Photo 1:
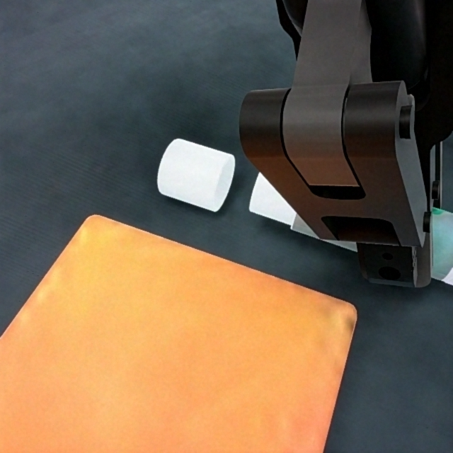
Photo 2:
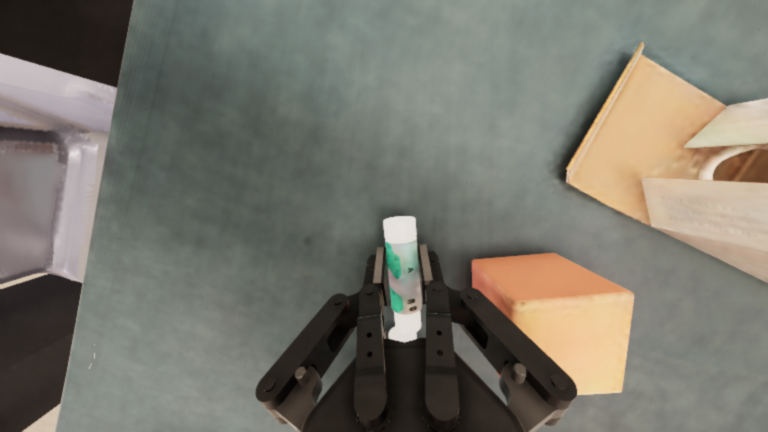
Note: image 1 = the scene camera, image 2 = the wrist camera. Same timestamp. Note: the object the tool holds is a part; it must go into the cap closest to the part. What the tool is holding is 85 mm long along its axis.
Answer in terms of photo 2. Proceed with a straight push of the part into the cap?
Not yet. Move the part 5.2 mm left and 11.3 mm away from the camera. Then guide it straight in.
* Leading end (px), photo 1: x=258, y=185
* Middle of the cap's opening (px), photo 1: x=224, y=183
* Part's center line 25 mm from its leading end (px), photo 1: x=324, y=206
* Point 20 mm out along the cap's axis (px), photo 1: x=271, y=198
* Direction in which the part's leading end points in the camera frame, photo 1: [-0.93, -0.33, 0.17]
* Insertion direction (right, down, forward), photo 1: [-0.93, -0.32, 0.20]
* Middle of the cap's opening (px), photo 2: x=402, y=333
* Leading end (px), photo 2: x=408, y=325
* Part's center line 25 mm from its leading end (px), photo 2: x=405, y=295
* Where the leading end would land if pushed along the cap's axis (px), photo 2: x=409, y=343
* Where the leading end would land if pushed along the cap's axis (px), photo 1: x=219, y=172
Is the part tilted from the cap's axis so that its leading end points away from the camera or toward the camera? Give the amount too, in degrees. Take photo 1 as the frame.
2.0° toward
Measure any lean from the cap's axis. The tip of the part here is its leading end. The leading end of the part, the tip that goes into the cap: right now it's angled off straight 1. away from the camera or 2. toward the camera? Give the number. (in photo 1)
2
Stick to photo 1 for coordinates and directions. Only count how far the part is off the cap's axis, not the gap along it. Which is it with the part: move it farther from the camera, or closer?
Move it farther from the camera, 11.9 mm.
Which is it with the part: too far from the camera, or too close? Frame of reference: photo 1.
Too close to the camera, 11.9 mm.
